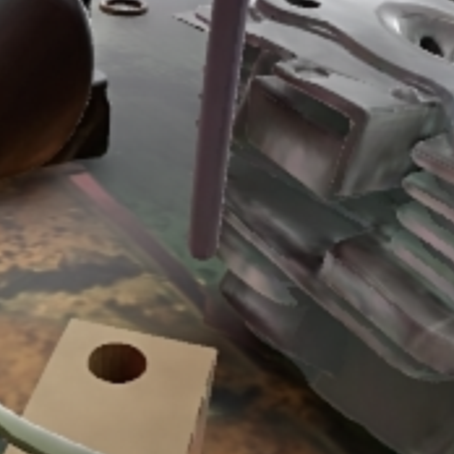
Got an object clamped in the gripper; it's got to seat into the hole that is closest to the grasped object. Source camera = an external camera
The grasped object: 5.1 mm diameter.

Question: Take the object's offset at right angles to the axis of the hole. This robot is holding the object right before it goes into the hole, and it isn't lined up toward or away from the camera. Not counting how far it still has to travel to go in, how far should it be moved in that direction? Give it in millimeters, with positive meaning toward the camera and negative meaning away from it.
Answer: +4.6 mm

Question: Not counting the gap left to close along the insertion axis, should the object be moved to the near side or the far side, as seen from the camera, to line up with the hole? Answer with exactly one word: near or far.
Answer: near

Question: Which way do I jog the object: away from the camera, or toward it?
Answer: toward

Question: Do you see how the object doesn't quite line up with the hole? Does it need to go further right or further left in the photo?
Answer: It needs to go further left.

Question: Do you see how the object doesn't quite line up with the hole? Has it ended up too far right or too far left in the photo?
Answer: It's ended up too far right.

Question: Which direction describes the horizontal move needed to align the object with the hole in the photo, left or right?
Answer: Left

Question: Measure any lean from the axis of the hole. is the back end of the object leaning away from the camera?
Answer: no

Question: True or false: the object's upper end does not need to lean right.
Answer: false

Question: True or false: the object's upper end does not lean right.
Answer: true

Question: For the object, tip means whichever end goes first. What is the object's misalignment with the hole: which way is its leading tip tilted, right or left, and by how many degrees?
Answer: Right, 3 degrees
